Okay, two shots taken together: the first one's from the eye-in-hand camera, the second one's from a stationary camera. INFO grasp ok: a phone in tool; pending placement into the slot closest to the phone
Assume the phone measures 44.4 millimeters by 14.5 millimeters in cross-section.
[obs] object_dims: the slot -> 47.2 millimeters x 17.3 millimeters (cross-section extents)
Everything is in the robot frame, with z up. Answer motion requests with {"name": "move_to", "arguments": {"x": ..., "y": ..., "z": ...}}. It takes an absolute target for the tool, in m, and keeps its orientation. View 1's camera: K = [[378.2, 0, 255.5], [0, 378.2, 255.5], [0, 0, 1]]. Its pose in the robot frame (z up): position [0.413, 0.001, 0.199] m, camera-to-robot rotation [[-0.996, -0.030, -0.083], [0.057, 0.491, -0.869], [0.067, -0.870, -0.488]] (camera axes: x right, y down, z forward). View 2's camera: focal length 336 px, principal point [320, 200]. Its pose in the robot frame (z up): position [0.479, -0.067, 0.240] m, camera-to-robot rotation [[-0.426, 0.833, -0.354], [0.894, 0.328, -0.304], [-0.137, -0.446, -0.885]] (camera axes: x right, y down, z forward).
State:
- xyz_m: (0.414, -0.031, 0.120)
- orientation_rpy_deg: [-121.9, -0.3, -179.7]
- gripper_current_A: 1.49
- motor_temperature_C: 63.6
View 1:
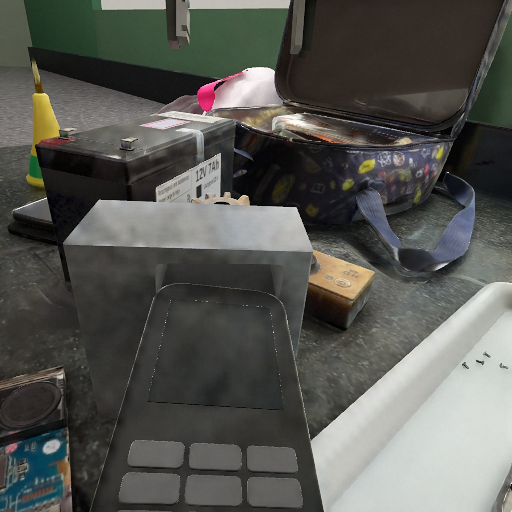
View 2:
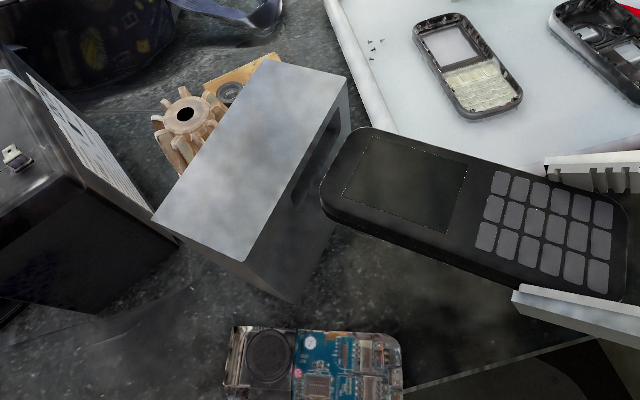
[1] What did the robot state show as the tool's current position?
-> (0.414, -0.031, 0.120)
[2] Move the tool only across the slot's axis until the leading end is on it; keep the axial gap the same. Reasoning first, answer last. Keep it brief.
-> Now at (0.414, -0.031, 0.120)
Move by (0.000, 0.000, 0.003)
x: 0.414 + 0.000 = 0.414
y: -0.031 + 0.000 = -0.031
z: 0.120 + 0.003 = 0.123
Answer: {"name": "move_to", "arguments": {"x": 0.414, "y": -0.031, "z": 0.123}}
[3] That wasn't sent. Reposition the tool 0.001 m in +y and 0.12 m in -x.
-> {"name": "move_to", "arguments": {"x": 0.294, "y": -0.030, "z": 0.120}}
